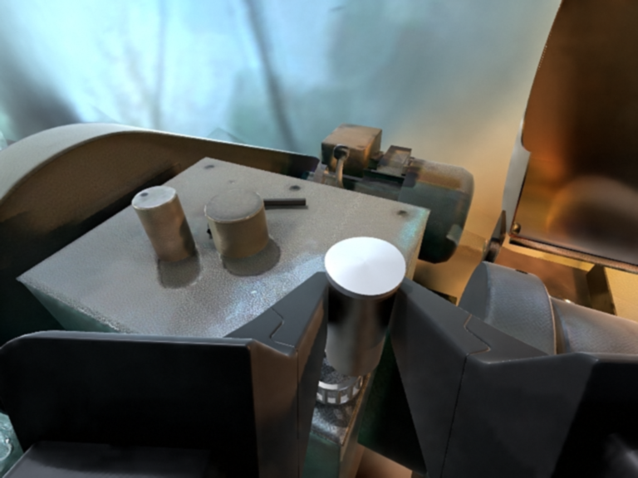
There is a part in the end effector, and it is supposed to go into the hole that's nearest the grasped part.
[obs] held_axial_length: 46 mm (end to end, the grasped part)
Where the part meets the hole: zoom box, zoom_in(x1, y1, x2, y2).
zoom_in(240, 200, 480, 440)
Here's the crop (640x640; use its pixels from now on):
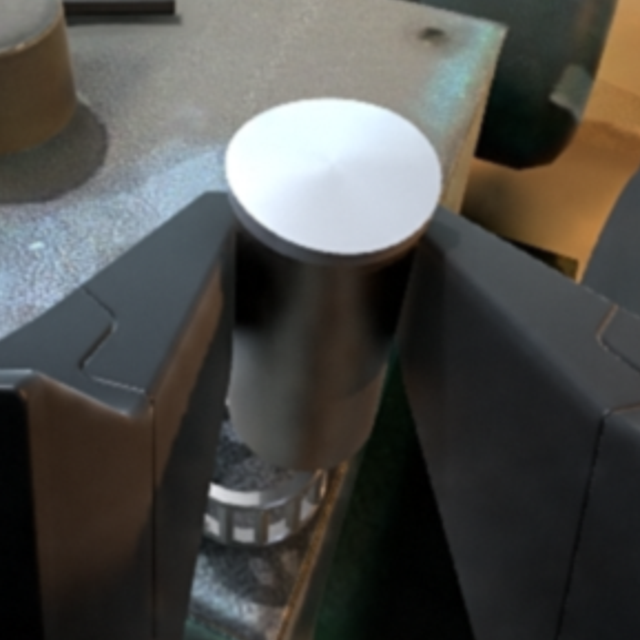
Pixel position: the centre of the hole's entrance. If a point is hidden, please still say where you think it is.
(247, 424)
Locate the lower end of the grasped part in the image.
(300, 402)
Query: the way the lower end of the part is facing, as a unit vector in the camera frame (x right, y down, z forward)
[0.00, 0.75, 0.66]
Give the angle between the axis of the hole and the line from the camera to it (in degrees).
29 degrees
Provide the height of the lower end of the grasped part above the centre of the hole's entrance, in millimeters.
11.5 mm
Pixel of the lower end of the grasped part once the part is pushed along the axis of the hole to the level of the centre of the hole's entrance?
(296, 444)
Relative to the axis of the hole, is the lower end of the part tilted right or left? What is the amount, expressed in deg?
Left, 1 degree
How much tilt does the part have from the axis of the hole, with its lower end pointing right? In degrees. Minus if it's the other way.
-1
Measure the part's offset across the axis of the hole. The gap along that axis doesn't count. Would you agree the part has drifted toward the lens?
Yes
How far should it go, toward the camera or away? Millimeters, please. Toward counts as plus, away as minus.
-2.5 mm
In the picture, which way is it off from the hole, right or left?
right
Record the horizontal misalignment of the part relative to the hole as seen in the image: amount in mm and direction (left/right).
7.3 mm right
